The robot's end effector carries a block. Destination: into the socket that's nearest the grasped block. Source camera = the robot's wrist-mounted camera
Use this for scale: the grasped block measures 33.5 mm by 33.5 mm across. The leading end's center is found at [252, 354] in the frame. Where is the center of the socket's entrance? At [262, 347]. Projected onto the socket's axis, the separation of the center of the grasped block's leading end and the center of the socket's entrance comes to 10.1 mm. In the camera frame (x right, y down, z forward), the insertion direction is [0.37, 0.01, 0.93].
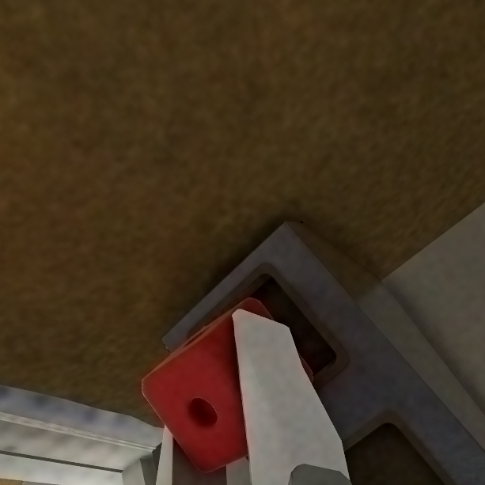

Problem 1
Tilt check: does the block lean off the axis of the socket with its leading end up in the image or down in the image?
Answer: Up
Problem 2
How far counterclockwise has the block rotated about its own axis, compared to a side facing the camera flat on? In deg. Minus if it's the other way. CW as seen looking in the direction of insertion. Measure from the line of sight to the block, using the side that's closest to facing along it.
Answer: -15
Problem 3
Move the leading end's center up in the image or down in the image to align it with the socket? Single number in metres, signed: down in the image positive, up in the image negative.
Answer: -0.0001
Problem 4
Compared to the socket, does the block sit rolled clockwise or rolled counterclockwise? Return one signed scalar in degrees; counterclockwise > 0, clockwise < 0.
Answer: -8
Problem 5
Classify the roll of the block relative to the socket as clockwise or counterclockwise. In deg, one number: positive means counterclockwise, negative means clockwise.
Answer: -8
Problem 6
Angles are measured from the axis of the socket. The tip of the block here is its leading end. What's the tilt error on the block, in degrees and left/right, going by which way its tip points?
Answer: 5° right
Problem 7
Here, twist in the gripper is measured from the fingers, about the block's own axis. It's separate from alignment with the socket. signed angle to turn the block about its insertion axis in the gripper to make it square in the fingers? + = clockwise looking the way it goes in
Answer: -9°
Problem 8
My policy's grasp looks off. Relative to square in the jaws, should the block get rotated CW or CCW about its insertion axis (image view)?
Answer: CCW
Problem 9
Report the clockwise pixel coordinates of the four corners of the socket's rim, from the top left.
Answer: [192, 337], [266, 269], [340, 358], [258, 425]
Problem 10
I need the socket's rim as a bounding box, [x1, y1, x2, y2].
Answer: [192, 269, 340, 425]
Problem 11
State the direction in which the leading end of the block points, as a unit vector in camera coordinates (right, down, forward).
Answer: [0.44, -0.27, 0.86]
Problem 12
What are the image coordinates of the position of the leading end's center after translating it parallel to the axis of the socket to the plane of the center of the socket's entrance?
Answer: [262, 347]
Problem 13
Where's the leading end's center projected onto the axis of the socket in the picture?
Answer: [252, 353]
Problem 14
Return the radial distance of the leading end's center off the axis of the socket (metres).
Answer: 0.0002
